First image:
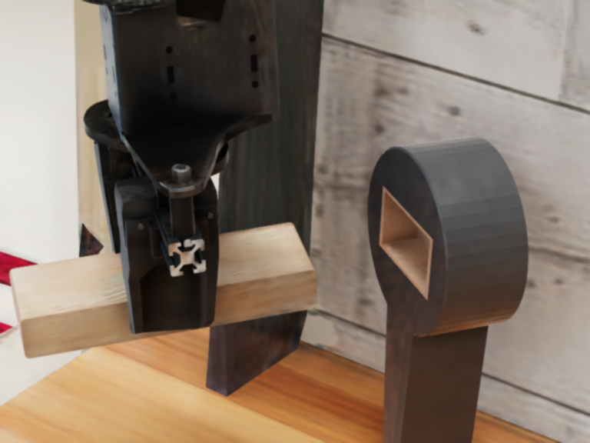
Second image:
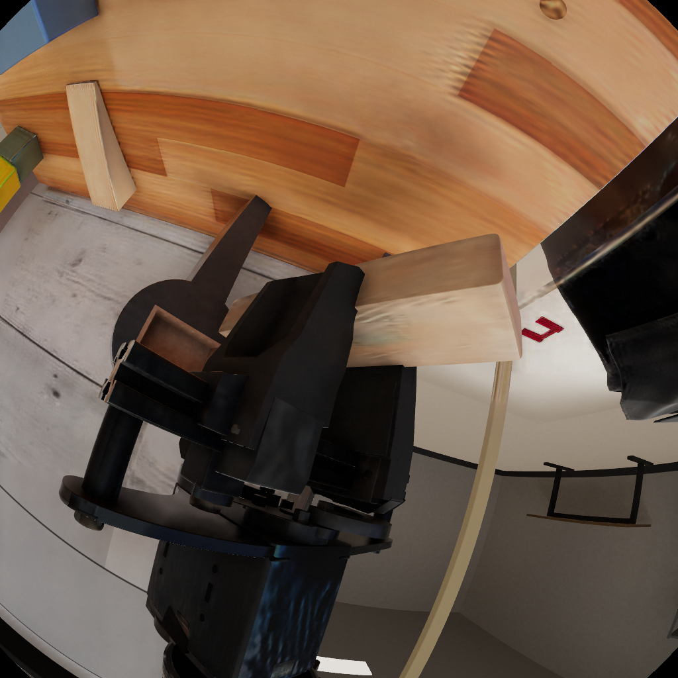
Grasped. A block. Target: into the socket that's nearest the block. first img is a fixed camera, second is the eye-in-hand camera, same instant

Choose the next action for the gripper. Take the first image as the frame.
Tilt the block's tail end 8.8° towards the camera, pivoting on its leading end. Roll it 2.3° counterclockwise, as seen from its tail end. Shift the block 2 mm up in the image and 22 mm towards the camera. Then push it straight in.

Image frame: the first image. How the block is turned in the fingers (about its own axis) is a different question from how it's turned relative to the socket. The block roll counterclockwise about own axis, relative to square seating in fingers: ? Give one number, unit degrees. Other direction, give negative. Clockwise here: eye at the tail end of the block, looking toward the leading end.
-2.0

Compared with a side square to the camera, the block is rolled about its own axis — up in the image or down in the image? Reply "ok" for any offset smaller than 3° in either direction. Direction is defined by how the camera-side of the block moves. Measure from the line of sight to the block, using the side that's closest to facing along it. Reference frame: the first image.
down

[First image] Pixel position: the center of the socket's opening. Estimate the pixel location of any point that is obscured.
(404, 242)

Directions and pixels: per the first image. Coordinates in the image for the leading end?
(305, 264)

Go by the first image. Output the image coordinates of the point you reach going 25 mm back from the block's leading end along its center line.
(228, 277)

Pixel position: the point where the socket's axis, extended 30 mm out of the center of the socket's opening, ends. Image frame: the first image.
(313, 256)

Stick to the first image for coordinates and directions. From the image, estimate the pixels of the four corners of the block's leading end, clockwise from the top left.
(293, 221), (316, 268), (318, 308), (295, 259)

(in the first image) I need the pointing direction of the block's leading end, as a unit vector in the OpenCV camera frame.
[0.97, -0.17, 0.19]

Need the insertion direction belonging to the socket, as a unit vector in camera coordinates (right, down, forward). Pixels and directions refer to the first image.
[0.93, -0.14, 0.34]

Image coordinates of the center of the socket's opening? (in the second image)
(180, 348)

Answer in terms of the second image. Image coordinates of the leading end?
(252, 337)

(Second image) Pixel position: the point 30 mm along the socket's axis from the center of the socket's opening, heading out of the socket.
(202, 344)

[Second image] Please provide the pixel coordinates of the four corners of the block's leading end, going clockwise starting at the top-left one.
(233, 299), (283, 340), (271, 371), (216, 332)

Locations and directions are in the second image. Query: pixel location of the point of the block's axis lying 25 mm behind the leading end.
(298, 329)

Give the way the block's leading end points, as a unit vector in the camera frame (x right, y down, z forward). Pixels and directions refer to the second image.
[-0.79, 0.09, 0.61]

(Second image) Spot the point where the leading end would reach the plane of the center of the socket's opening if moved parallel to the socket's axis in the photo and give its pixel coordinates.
(227, 340)

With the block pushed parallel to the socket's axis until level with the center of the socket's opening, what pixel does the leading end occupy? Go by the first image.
(378, 252)

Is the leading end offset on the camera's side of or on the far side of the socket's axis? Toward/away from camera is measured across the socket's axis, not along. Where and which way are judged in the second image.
far side

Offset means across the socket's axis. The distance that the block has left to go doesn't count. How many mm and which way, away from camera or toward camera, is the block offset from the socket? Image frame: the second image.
23 mm away from the camera.
